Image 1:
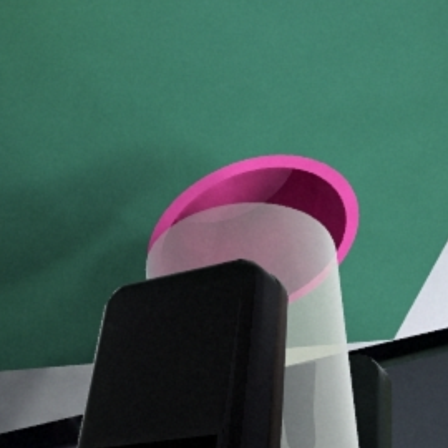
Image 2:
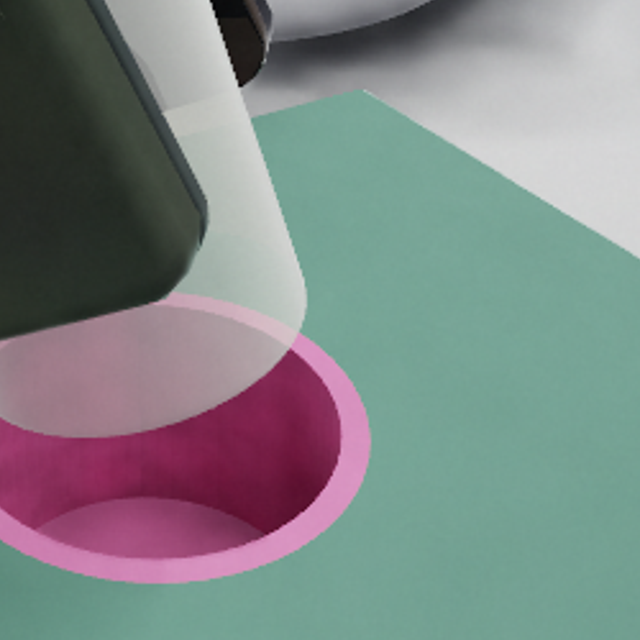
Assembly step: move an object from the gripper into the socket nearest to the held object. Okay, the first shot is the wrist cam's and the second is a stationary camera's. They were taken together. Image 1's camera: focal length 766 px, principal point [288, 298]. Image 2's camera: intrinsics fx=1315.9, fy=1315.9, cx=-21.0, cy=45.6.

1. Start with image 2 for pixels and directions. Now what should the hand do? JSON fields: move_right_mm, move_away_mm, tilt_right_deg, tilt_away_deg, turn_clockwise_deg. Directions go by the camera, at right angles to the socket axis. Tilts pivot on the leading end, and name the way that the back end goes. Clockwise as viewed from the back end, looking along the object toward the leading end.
{"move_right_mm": 0.8, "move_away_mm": -4.3, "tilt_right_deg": 13, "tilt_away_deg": -2, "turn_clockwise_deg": 0}
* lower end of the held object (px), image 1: [241, 264]
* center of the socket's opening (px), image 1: [256, 244]
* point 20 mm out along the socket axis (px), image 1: [300, 346]
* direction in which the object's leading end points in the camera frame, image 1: [-0.13, -0.83, 0.54]
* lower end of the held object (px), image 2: [133, 323]
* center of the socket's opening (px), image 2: [146, 415]
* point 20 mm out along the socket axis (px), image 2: [140, 187]
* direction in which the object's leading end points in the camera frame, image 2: [0.29, 0.90, 0.33]
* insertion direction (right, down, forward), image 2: [0.07, 0.91, 0.40]
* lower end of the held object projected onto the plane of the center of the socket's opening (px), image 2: [134, 379]
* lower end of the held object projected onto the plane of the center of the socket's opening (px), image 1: [231, 238]
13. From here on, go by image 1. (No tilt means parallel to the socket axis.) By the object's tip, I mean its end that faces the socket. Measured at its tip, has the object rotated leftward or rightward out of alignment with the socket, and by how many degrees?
Rightward, 12.1°
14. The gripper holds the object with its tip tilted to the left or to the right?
The tip is tilted to the right.
